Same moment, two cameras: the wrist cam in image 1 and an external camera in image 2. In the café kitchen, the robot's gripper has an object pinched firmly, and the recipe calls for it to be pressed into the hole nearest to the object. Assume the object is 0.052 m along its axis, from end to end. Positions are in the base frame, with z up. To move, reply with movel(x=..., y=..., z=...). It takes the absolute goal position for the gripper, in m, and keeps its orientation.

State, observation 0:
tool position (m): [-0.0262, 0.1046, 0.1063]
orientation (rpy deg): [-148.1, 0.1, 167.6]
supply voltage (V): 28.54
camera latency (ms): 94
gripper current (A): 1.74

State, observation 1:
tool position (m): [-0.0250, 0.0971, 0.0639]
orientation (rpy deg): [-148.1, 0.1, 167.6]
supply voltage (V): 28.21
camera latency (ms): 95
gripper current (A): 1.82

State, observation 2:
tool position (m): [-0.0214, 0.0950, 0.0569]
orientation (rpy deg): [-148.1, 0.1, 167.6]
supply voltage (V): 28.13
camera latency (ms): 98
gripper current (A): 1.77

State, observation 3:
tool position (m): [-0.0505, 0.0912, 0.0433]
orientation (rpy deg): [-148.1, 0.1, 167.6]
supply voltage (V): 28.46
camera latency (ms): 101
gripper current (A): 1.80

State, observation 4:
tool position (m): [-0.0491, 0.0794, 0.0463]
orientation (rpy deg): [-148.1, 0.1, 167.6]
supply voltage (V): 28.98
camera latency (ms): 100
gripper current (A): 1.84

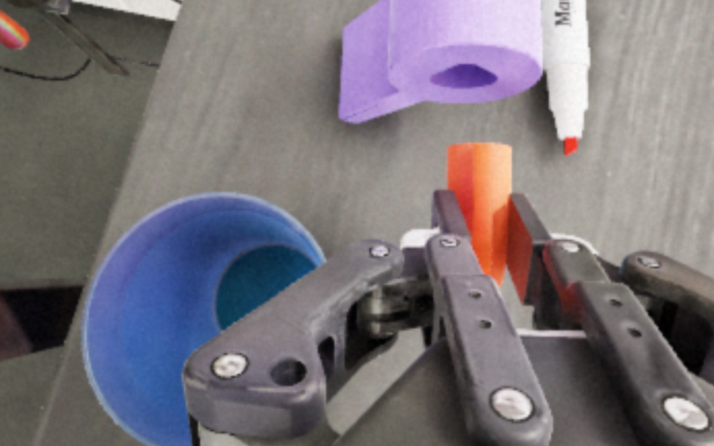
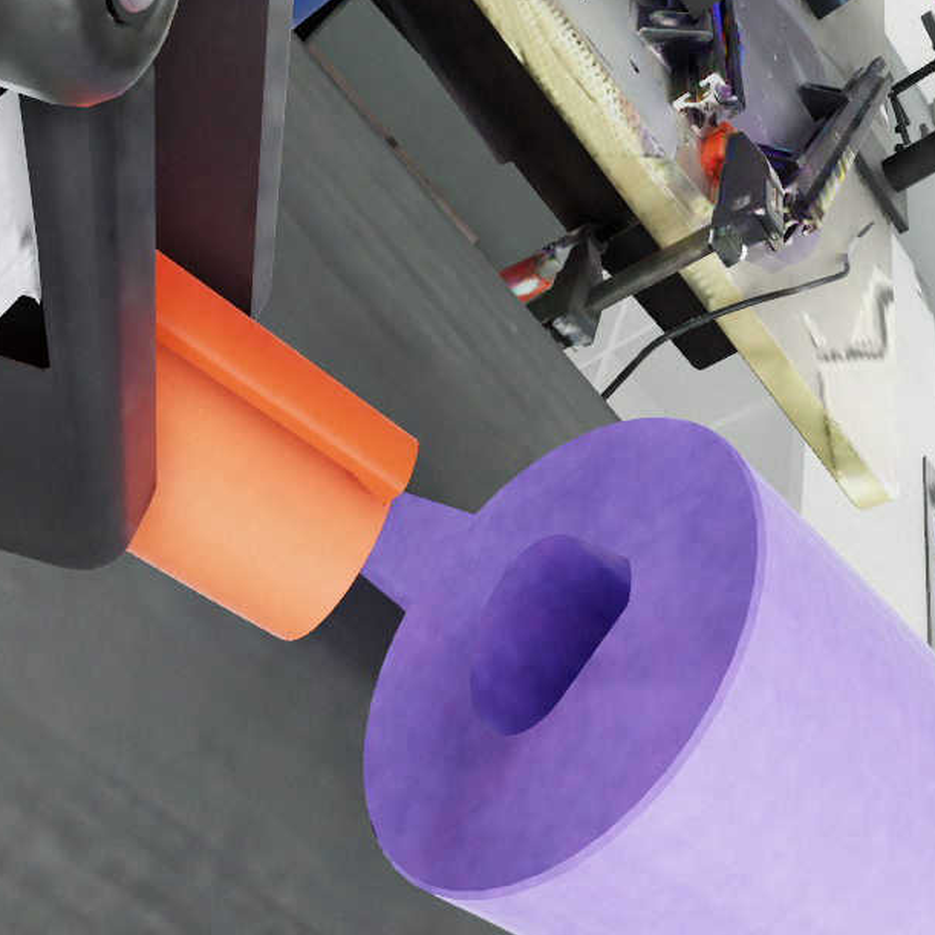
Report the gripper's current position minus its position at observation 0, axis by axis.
[-0.0229, -0.0252, -0.0600]
